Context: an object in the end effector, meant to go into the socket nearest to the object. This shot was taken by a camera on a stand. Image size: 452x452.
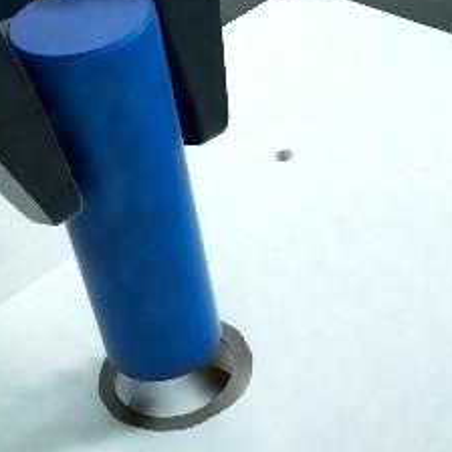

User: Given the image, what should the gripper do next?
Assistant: It's lined up and straight, so push it straight in.
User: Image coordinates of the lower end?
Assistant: (163, 339)
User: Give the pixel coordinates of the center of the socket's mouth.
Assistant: (173, 369)
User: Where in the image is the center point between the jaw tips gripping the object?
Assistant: (138, 171)
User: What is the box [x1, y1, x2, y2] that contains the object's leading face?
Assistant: [106, 297, 221, 384]
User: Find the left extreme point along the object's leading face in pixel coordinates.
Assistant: (106, 355)
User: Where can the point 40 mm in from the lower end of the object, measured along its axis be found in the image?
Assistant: (98, 92)
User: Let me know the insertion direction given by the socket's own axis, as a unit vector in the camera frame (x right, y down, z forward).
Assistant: [0.18, 0.74, 0.64]
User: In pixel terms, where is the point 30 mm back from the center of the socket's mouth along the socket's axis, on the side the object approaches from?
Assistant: (125, 202)
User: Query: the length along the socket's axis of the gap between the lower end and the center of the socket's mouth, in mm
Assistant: 6.0 mm
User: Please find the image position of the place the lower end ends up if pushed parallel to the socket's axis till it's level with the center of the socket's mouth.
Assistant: (172, 369)
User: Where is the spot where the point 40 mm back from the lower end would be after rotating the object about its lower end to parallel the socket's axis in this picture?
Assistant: (90, 89)
